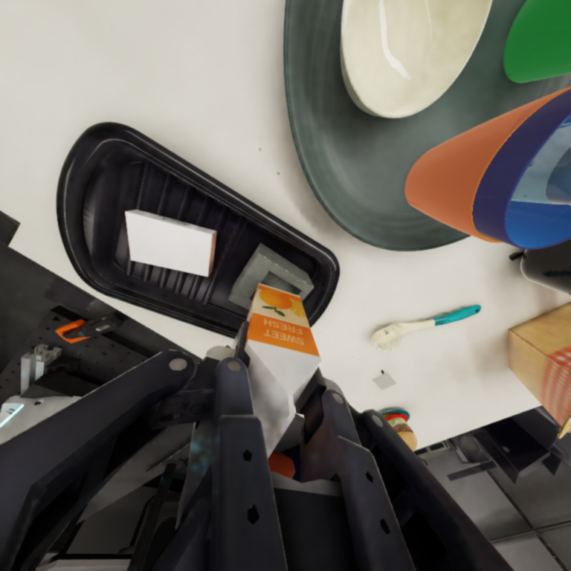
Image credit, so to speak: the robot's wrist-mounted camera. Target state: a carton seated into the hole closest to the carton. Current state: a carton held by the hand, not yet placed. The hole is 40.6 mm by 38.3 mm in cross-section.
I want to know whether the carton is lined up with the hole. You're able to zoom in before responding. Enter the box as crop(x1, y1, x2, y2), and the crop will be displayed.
crop(140, 190, 450, 500)
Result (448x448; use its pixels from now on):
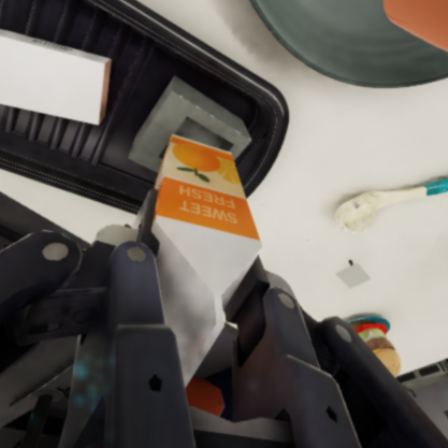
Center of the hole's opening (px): (196, 150)
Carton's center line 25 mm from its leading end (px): (192, 190)
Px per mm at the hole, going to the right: 1.4
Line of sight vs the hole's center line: 32°
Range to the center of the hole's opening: 17.9 cm
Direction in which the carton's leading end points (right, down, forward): [-0.07, -0.40, 0.92]
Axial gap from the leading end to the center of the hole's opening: 20.2 mm
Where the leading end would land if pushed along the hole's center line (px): (192, 151)
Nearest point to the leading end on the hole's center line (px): (197, 167)
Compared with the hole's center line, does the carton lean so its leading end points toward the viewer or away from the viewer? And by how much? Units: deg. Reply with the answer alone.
5° away
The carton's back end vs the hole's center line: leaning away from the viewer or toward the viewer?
Toward
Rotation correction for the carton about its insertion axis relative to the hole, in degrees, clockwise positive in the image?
+14
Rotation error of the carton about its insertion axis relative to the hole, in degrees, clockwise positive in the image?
-14
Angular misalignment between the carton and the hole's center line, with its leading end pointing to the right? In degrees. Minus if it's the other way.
1
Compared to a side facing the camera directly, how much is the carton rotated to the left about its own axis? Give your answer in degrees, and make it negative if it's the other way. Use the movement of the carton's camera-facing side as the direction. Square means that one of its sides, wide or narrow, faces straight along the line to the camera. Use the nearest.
-19
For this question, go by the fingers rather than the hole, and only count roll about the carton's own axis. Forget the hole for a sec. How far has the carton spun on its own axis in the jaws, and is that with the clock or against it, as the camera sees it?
7 degrees against the clock
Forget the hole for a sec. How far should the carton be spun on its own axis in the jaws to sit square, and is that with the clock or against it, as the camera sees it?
7 degrees with the clock
